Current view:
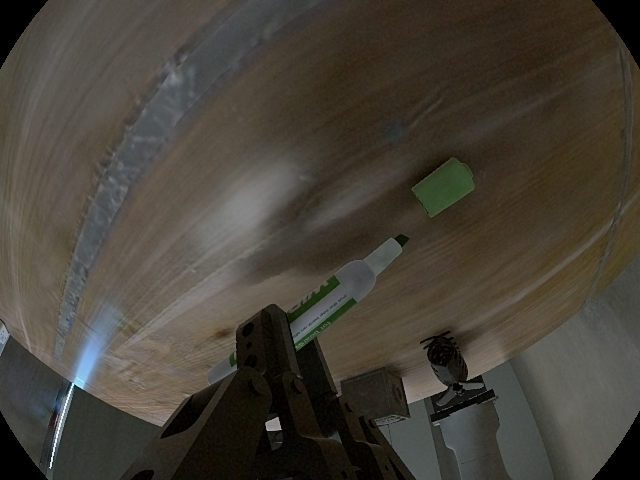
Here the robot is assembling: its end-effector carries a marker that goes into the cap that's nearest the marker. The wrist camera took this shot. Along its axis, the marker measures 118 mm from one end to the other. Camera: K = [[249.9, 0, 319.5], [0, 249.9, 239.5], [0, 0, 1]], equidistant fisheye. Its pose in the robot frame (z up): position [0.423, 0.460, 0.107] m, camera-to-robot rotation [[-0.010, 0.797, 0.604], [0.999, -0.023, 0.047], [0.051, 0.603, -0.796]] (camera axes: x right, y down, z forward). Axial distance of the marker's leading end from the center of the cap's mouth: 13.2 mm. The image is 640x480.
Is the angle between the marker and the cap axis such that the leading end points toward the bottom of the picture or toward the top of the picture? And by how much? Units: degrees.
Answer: up, 7°
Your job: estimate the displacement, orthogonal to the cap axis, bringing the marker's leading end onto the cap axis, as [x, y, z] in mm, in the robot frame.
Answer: [-5.3, -4.6, -5.3]
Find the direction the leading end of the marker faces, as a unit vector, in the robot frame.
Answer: [-0.52, 0.78, -0.35]
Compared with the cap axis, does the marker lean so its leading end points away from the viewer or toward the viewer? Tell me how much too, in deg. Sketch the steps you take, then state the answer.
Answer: If it were straight, the marker would be seen about 94° from end-on
It's seen about 74° from end-on
Its back end leans 94 - 74 = 20° toward the viewer, so its leading end points away from the viewer
=> away, 20°
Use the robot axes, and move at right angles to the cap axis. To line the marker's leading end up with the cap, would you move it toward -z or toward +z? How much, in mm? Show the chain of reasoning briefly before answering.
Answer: Move toward the bottom of the picture ≈ -8.8 mm, along [0.57, 0.51, 0.64]
Move away from the viewer ≈ -0.5 mm, along [0.49, 0.42, -0.77]
z: -8.8 × 0.64 + -0.5 × -0.77 = -5.2 mm
=> -z, 5.2 mm
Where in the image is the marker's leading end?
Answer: (408, 235)
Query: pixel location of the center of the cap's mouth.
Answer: (421, 203)
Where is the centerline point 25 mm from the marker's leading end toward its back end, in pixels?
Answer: (366, 272)
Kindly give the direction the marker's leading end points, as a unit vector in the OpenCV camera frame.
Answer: [0.77, -0.64, 0.00]
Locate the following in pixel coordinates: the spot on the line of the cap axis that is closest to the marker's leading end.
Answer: (397, 219)
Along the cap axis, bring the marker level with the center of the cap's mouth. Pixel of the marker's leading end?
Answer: (432, 219)
